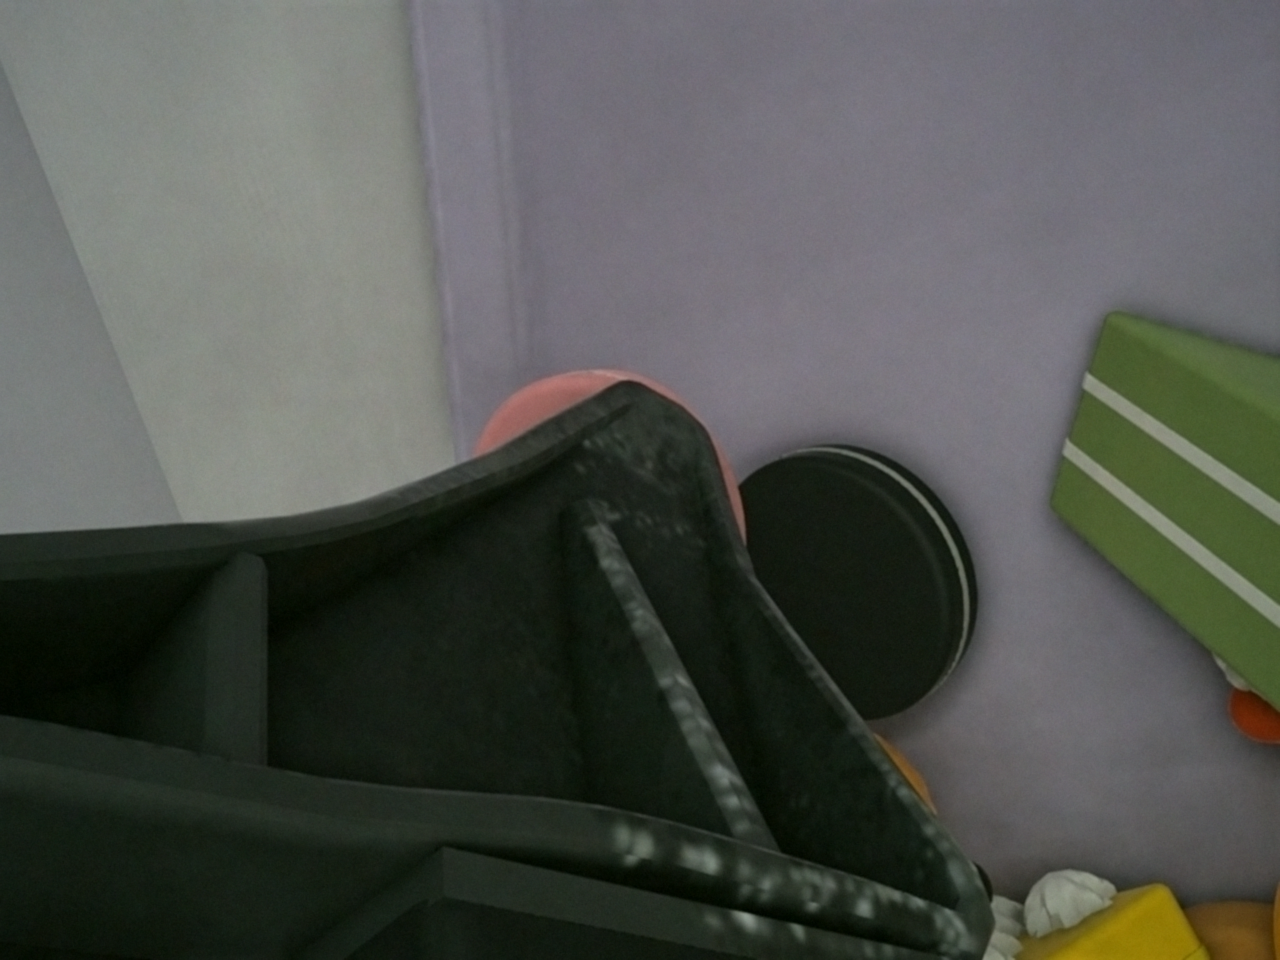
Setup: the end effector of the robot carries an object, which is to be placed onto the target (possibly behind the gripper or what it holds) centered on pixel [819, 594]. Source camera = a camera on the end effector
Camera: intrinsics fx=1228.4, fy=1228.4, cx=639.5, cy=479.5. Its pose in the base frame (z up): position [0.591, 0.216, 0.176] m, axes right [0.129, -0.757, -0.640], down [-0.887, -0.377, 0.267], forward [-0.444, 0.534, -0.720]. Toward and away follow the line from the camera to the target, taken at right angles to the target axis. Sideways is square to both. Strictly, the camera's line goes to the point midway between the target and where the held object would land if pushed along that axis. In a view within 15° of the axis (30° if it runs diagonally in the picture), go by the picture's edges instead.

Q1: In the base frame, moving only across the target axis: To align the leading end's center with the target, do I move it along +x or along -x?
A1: -x
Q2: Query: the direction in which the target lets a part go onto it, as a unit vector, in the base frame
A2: [0.00, 0.00, -1.00]
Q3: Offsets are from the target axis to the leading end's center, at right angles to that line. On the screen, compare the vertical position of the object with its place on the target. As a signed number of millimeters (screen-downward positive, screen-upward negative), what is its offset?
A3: -25 mm
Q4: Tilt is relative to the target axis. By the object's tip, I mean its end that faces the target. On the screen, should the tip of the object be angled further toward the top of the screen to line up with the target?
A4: Yes
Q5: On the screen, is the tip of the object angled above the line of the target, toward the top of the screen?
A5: No
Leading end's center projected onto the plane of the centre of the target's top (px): (761, 457)
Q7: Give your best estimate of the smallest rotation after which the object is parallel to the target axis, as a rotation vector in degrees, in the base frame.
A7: [-1, -6, 0]
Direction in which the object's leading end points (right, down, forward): [0.60, -0.18, 0.78]
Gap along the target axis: 36 mm
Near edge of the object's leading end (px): (730, 455)
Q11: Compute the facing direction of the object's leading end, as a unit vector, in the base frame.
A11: [-0.11, 0.02, -0.99]
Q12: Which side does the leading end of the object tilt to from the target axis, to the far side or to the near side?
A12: Far side
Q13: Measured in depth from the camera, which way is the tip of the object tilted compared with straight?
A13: Away from the camera
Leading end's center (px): (622, 519)
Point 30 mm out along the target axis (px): (712, 661)
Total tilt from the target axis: 6 degrees
